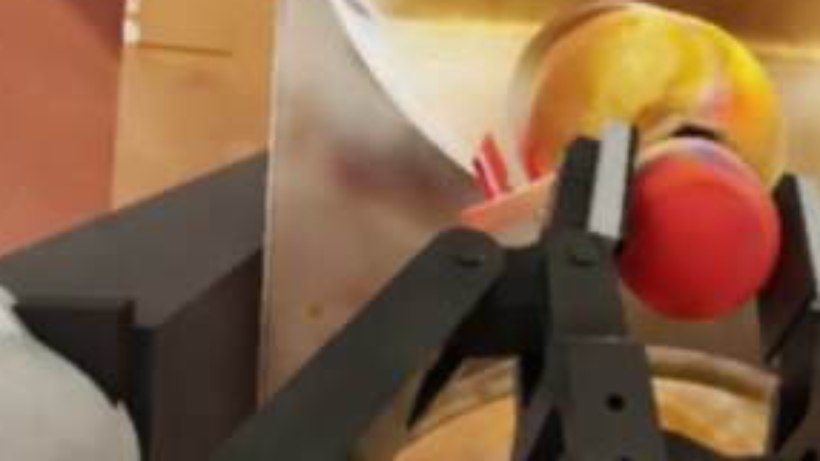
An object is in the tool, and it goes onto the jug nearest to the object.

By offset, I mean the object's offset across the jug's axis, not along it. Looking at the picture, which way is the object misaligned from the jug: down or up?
Down
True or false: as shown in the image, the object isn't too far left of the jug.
False
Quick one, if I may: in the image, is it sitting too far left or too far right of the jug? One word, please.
left
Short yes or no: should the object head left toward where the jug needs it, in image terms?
No
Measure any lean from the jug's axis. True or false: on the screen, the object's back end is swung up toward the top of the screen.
False
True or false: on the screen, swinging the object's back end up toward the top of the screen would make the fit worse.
False
